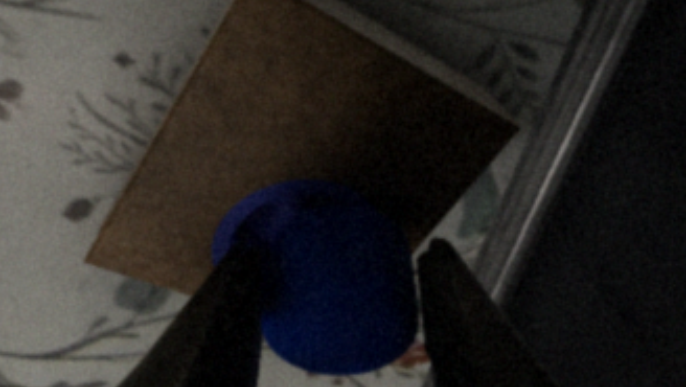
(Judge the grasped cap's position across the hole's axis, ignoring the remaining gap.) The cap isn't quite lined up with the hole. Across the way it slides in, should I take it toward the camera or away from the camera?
away
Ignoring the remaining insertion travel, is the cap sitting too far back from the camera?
No.
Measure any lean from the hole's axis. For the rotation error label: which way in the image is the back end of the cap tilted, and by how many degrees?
Left, 7°
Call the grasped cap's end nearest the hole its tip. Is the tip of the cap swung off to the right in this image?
Yes.
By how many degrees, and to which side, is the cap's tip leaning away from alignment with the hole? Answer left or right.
7 degrees, right
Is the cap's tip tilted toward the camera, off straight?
Yes.
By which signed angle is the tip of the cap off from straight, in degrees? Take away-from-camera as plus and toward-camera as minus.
-4°
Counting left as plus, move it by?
8.6 mm
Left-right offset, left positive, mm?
-8.6 mm
